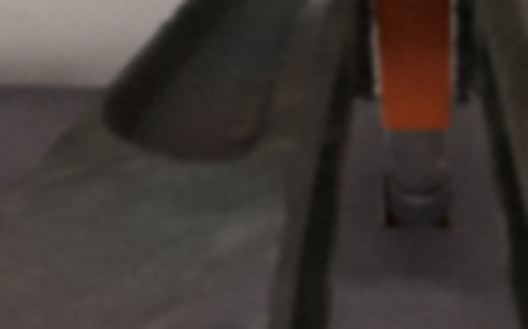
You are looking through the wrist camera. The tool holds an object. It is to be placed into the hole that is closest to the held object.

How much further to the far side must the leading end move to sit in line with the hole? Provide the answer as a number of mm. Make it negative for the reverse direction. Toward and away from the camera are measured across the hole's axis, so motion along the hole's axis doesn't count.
4.1
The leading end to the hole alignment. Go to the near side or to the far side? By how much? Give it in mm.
4.1 mm to the far side
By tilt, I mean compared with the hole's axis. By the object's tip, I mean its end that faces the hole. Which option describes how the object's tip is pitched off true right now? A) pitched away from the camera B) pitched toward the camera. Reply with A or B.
A
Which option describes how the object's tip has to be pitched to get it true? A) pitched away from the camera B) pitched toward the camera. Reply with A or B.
B
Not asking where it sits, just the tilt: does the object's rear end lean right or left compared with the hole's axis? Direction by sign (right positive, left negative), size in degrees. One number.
-1
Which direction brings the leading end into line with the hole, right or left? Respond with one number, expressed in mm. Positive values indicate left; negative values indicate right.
0.3
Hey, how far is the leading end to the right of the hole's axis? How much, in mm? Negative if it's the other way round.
0.3
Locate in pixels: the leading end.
[419, 205]
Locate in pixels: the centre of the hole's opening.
[416, 201]
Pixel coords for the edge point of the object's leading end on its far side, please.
[418, 179]
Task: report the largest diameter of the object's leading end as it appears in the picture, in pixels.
60
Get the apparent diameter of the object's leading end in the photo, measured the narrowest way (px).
52
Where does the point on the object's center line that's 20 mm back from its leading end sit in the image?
[416, 110]
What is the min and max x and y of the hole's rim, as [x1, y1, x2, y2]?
[381, 174, 451, 229]
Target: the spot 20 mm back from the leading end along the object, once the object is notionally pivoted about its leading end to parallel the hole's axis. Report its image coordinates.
[419, 92]
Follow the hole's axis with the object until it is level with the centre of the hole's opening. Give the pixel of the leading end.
[418, 224]
